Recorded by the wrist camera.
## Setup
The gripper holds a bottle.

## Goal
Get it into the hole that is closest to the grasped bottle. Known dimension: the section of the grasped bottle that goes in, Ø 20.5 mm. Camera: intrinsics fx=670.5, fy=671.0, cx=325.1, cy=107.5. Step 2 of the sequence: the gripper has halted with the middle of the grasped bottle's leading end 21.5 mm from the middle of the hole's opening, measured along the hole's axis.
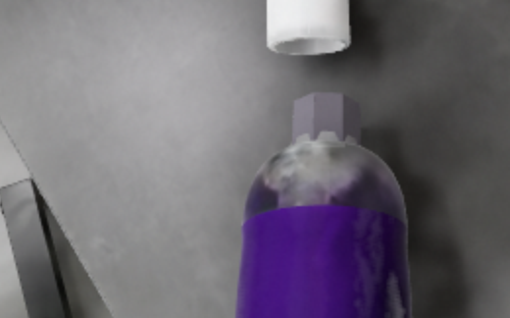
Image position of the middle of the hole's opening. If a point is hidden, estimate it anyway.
(309, 46)
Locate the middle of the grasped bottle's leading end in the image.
(326, 108)
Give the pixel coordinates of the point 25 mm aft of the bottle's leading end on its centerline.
(325, 183)
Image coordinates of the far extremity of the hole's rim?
(309, 53)
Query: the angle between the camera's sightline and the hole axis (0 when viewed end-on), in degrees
78
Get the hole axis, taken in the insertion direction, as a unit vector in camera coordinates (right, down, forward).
[-0.04, -0.99, 0.12]
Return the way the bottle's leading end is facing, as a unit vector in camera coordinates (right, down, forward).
[0.01, -0.89, 0.46]
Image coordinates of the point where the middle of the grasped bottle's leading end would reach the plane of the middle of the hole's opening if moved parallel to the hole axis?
(323, 41)
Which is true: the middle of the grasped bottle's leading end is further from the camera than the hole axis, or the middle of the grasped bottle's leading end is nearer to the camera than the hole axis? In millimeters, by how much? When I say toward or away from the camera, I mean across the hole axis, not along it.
Unclear from this view: somewhere between 9.0 mm nearer and 4.0 mm further. A closer look or another angle would help.
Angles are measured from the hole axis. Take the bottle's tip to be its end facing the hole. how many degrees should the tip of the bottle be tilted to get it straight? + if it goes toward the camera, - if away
+21°
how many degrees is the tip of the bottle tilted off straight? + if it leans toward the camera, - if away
-21°
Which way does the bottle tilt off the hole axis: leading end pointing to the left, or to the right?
Right
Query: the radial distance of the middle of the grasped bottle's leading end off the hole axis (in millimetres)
8.3
